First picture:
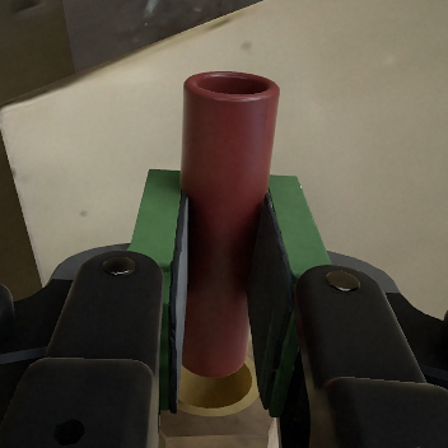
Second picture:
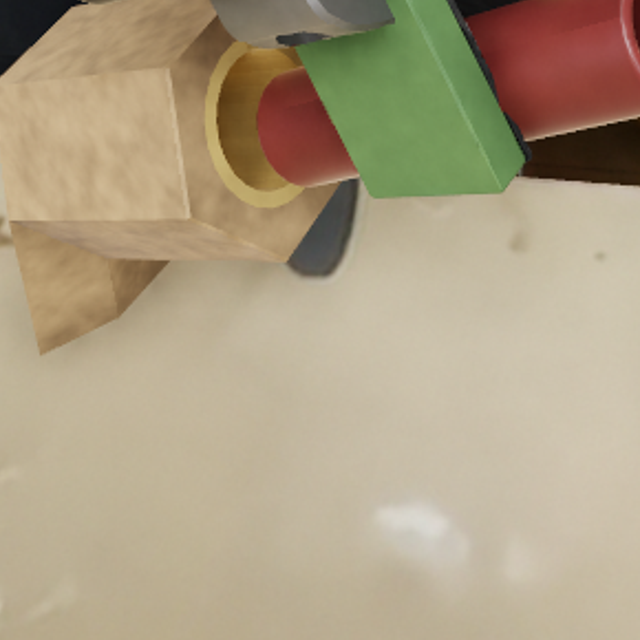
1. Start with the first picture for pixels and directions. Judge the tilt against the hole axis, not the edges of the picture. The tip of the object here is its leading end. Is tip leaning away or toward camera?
away

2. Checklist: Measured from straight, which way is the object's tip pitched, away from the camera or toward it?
The tip is pitched 8° away from the camera.

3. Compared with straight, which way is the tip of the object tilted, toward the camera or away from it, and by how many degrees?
Away from the camera, 8°

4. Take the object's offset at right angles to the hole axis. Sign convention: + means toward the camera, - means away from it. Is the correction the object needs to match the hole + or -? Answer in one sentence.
The correction is +.

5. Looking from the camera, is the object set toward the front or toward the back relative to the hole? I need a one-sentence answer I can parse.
It is set toward the back.

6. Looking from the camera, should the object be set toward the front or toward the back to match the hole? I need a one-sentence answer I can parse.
It should be set toward the front.
